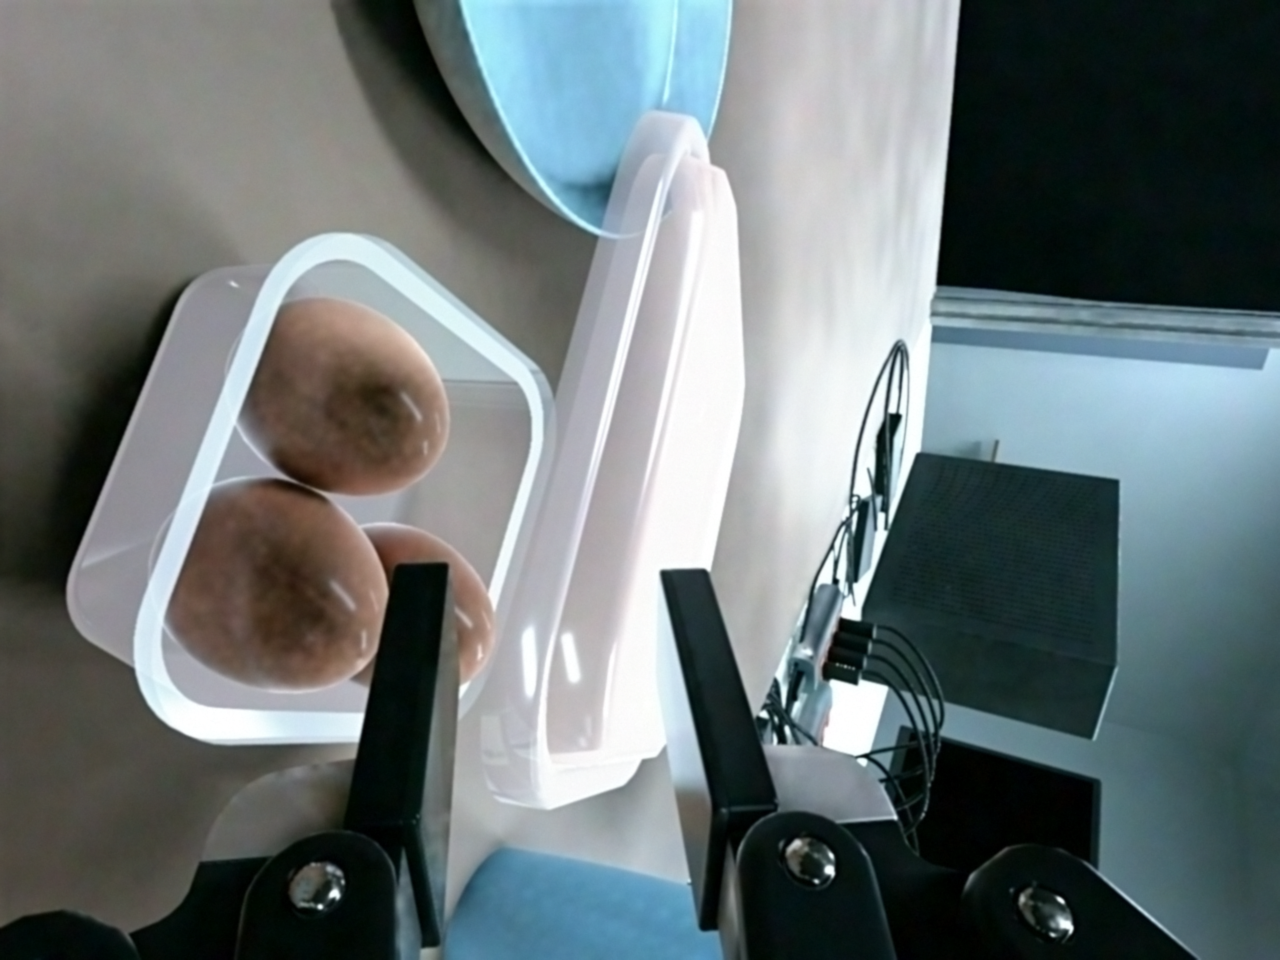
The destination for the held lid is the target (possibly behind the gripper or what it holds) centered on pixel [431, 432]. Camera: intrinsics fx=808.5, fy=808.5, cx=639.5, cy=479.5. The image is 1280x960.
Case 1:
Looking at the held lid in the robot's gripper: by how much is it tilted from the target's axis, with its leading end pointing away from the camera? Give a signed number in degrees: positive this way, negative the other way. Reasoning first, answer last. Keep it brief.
Leading end at (630, 494)
10 mm back along its center line: (685, 504)
If it were straight, that would be at (681, 504)
The difference has a component of 4.8 px further from the camera
At about 2.09 px/mm, that's 4.8 / 2.09 = 2.3 mm
Its back end leans asin(2.3 / 10) = 13° that way, so its leading end points nearer to the camera
Answer: -13
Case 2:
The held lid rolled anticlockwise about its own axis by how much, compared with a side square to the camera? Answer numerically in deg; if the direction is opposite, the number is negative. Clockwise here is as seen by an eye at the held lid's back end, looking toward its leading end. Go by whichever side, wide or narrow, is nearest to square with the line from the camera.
-15
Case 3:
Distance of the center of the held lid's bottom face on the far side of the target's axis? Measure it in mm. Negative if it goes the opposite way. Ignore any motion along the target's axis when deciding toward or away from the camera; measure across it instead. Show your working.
Leading end at (630, 494), target at (431, 432)
Gap along the axis ≈ 48.3 mm
Pushed straight on, it lands at (418, 455)
Its miss has a component of 8.4 px nearer to the camera
Scale that way ≈ 3.24 px/mm
Offset = 8.4 / 3.24 = 2.6 mm
Answer: -2.6
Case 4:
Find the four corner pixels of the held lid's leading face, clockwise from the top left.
(655, 31), (705, 367), (615, 775), (440, 818)
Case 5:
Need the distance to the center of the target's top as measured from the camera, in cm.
17.2 cm
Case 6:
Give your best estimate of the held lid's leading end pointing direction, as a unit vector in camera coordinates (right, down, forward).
[-0.97, -0.17, 0.20]
